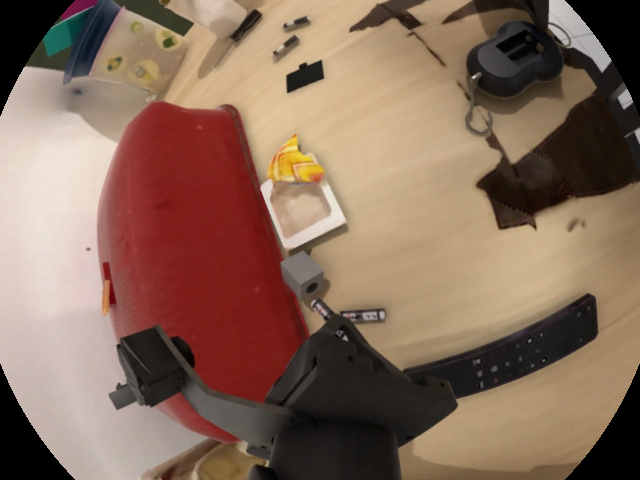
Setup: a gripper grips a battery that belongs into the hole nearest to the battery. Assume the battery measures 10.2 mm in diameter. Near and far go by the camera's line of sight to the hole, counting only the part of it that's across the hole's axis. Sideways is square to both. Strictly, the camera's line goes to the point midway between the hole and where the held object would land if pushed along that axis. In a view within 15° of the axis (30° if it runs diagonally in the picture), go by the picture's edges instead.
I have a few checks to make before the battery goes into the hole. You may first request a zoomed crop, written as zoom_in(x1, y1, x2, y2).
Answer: zoom_in(250, 240, 350, 340)
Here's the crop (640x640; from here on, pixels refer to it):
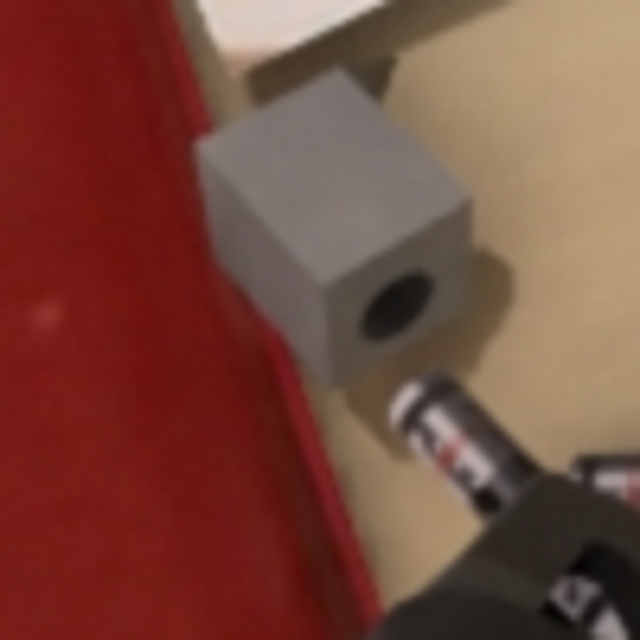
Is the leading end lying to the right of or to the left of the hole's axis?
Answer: left
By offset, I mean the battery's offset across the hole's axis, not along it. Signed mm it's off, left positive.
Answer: 5.9 mm
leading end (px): (413, 390)
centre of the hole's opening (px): (397, 307)
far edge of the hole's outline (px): (411, 323)
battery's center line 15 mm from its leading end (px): (487, 468)
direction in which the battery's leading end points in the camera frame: [-0.62, -0.53, 0.58]
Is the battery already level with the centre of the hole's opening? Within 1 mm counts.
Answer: no
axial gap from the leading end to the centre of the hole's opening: 12.2 mm
